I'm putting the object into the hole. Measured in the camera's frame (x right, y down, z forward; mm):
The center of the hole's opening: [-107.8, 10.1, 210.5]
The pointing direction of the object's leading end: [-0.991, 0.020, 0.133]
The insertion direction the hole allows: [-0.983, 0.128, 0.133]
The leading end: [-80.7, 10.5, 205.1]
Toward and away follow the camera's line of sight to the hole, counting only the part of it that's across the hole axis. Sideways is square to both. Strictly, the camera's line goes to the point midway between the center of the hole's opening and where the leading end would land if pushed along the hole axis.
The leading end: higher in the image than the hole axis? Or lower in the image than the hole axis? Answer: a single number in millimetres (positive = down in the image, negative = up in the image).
4

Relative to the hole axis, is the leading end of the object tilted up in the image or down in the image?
Up

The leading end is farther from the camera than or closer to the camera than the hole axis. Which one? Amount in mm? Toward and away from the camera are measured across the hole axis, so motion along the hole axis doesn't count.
2 mm closer
